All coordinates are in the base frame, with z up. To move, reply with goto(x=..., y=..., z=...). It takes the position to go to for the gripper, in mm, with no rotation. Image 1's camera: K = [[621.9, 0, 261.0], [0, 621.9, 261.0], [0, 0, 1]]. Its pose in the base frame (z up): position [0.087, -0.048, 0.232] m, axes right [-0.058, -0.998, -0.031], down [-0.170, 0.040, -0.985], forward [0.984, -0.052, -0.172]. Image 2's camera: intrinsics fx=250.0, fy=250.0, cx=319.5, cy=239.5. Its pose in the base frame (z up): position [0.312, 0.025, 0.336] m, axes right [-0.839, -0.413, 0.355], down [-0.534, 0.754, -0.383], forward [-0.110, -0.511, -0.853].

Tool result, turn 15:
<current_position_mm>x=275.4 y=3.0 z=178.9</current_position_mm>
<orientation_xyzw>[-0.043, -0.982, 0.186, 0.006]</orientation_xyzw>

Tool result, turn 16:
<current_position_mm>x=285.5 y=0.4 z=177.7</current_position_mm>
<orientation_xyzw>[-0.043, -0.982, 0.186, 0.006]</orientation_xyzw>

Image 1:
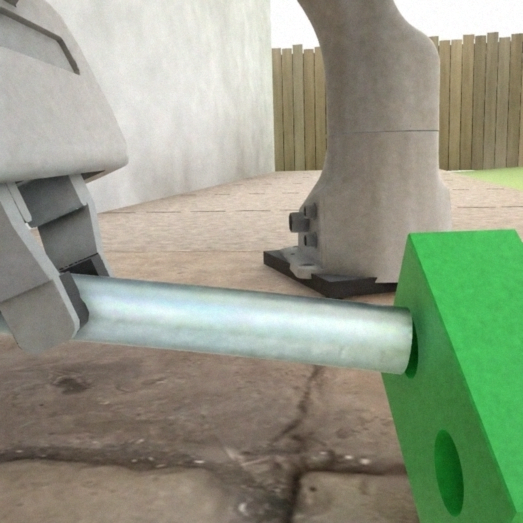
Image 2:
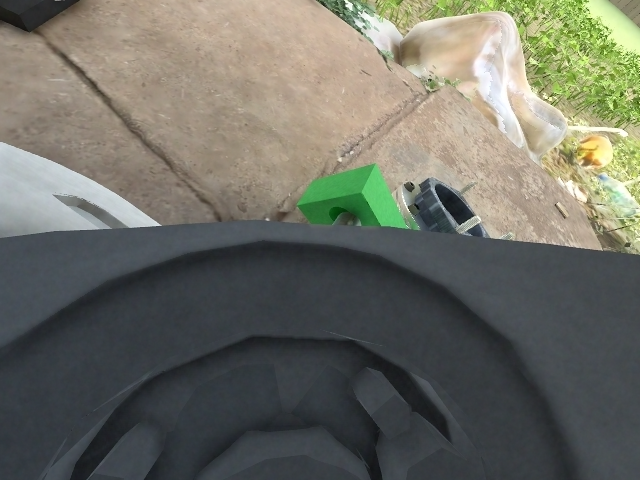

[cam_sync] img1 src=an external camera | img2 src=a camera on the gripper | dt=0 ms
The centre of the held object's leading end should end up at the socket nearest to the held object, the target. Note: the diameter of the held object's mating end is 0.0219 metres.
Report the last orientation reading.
[-0.043, -0.982, 0.186, 0.006]
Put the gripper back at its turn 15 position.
goto(x=275.4, y=3.0, z=178.9)
